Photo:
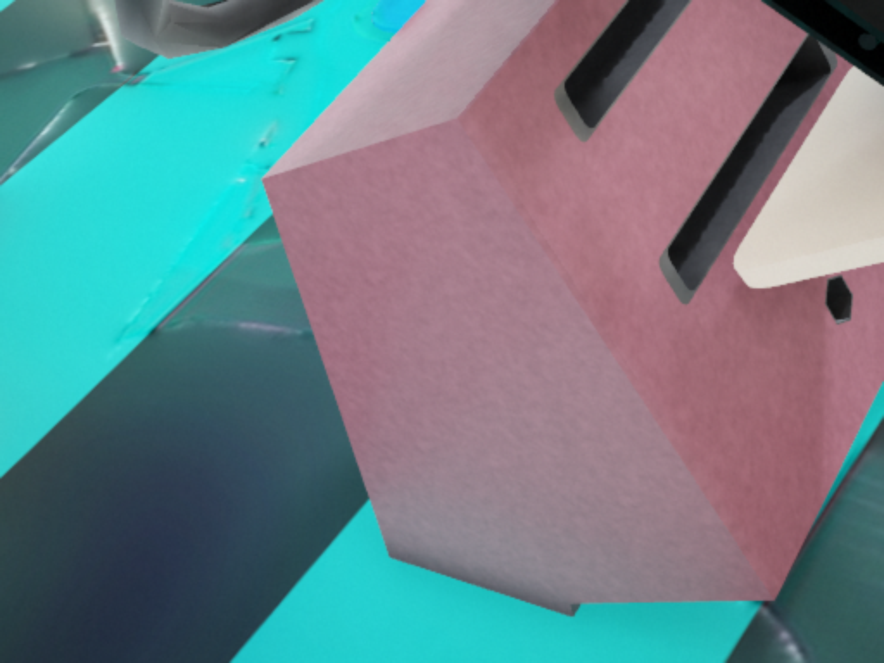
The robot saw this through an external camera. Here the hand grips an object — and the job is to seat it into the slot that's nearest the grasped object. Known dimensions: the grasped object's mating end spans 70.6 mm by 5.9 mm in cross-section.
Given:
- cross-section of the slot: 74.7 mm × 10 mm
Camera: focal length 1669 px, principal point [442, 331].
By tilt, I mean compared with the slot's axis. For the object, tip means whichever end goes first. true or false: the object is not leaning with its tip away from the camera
false
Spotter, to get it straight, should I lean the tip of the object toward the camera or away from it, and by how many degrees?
Toward the camera, 3°
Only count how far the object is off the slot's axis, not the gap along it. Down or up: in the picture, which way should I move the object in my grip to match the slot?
up
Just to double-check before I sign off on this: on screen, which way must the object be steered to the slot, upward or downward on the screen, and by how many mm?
Upward, 4.8 mm
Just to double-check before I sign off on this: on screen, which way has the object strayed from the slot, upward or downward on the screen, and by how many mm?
Downward, 4.8 mm
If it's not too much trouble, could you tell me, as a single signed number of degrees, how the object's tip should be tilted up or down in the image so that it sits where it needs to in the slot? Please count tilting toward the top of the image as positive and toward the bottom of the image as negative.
+3°
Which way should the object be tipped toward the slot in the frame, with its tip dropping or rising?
rising
